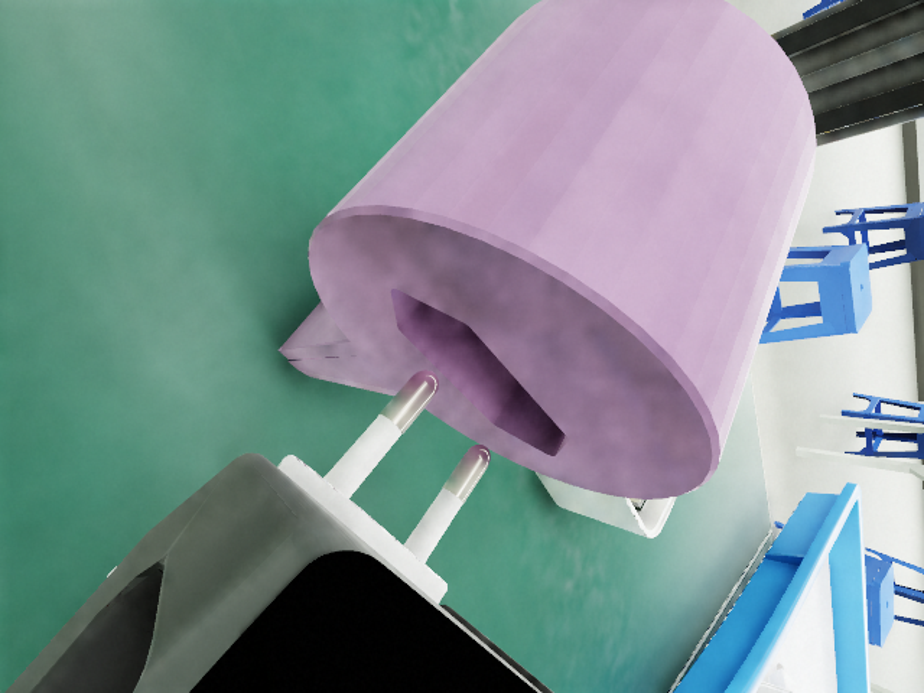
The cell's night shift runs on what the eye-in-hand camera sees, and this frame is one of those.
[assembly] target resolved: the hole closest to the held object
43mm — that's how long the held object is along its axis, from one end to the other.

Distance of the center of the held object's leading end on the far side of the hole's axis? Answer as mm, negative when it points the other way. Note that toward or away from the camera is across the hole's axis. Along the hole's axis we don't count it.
+9
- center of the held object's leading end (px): (461,413)
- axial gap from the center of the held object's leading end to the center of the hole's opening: 2 mm
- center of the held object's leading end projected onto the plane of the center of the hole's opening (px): (469,400)
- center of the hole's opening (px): (483,383)
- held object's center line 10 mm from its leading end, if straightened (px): (424,473)
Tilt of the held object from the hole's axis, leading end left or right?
right
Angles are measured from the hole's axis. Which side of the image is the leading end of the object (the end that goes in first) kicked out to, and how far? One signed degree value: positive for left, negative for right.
-5°
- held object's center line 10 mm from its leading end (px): (419,469)
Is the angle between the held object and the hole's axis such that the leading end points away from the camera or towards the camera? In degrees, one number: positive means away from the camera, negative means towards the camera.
+1
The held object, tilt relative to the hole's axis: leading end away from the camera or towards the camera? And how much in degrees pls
1° away
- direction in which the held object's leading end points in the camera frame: [0.57, -0.71, 0.42]
